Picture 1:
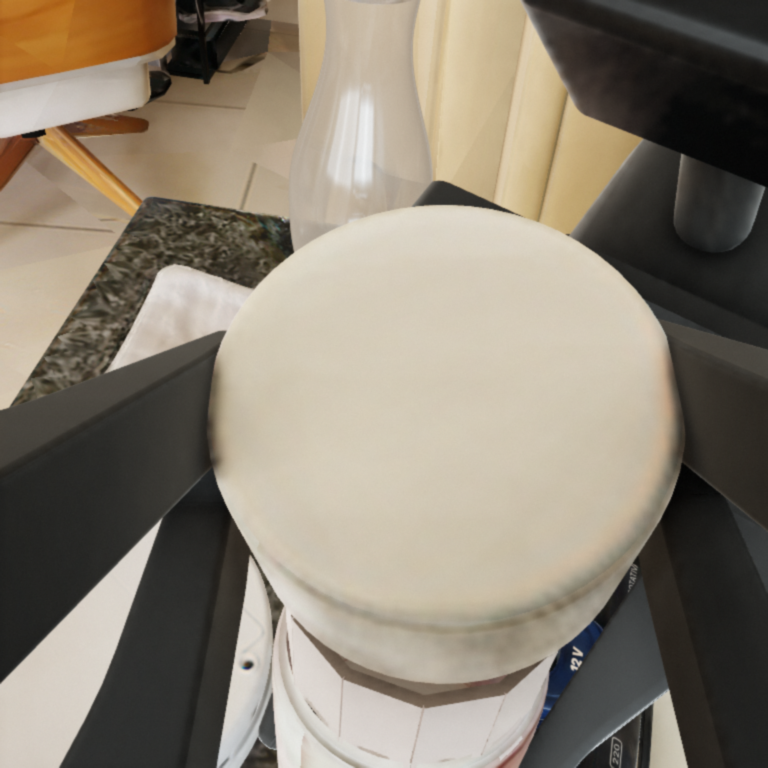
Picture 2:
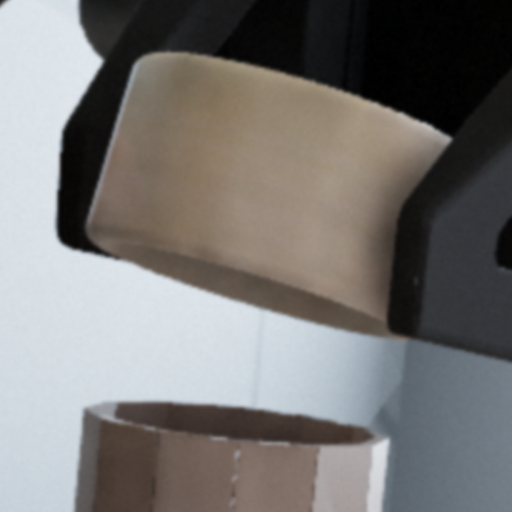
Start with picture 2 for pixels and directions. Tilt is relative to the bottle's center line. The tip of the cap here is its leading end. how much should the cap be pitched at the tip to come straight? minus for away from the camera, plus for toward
-9°
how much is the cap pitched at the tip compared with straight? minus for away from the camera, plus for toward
+9°
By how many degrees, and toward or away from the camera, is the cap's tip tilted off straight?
9 degrees, toward the camera.
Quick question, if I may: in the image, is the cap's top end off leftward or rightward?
It is off 12° rightward.
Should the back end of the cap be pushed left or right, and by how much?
Left, 12°
